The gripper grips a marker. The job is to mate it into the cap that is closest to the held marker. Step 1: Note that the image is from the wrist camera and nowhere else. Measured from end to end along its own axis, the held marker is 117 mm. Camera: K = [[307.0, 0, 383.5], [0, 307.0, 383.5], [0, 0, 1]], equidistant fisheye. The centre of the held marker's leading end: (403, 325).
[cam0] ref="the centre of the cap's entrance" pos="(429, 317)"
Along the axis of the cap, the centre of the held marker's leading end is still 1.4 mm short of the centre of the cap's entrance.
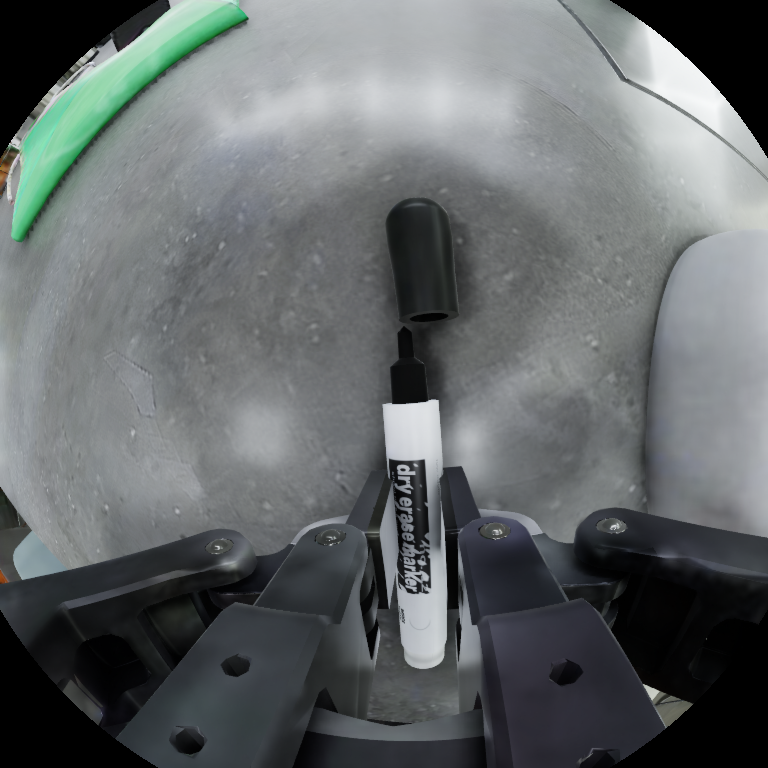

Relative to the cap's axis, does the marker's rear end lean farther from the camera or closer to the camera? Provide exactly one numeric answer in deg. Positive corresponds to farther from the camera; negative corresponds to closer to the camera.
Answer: 0

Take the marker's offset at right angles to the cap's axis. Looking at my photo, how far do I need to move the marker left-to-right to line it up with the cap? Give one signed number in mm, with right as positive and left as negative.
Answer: +7.0 mm

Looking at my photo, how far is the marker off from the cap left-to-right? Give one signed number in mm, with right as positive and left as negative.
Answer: -7.0 mm

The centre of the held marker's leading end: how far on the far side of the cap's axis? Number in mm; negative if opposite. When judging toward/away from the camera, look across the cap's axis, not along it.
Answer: 1.2
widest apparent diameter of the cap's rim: 39 px
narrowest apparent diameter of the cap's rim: 8 px
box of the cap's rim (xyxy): [409, 312, 448, 321]
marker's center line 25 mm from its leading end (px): (411, 417)
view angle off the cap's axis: 78°
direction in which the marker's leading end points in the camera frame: [-0.08, -1.00, 0.01]
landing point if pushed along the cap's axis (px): (403, 320)
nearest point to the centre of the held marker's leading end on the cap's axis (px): (429, 322)
